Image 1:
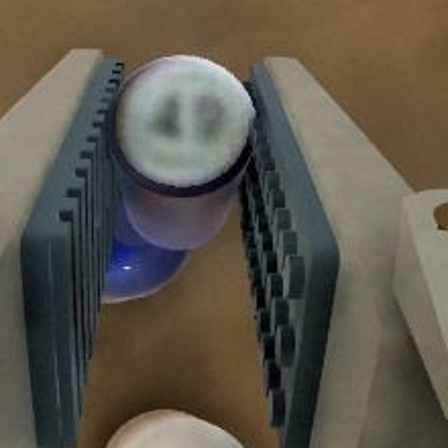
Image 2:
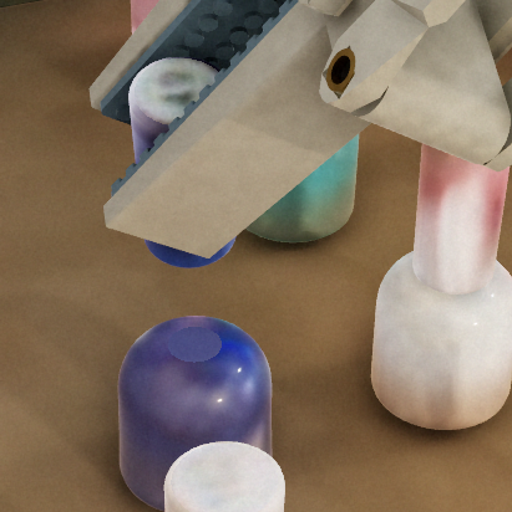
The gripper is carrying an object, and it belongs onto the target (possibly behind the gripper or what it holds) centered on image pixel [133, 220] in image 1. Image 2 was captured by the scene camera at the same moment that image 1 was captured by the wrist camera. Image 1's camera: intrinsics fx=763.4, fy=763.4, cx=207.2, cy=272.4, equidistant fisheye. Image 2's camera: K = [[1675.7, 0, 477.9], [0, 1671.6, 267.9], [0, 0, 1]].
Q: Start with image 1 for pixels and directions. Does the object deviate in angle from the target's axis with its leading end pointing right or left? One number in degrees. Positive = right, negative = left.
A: 14

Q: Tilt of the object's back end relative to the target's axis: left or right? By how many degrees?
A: 14° left

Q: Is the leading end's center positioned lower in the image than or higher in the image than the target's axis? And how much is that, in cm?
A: 0.03 cm higher

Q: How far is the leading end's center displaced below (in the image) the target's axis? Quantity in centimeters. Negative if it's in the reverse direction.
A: -0.03

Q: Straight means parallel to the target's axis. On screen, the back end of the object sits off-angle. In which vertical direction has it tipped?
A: Up
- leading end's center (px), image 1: [177, 199]
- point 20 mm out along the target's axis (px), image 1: [158, 205]
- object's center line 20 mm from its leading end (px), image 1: [179, 164]
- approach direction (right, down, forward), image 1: [-0.30, 0.06, 0.95]
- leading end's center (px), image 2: [190, 232]
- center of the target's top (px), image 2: [194, 344]
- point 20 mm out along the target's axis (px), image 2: [193, 261]
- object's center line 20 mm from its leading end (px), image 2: [185, 161]
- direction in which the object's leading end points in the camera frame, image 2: [-0.10, 0.59, 0.80]
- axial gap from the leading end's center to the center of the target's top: 2.52 cm
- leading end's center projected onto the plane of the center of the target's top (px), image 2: [191, 338]
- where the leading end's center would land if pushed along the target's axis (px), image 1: [142, 219]

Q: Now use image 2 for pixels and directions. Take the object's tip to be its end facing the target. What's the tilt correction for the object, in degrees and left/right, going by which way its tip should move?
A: 2° left

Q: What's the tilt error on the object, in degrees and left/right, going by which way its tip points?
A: 2° right

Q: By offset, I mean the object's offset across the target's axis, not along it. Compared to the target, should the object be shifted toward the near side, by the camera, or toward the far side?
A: Toward the near side, 1.7 mm.

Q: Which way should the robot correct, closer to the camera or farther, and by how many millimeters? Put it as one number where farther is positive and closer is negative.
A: -1.7 mm

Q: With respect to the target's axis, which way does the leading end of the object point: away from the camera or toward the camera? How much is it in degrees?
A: 15° away

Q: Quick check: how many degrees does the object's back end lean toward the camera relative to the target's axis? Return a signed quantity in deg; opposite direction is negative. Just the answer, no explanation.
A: 15
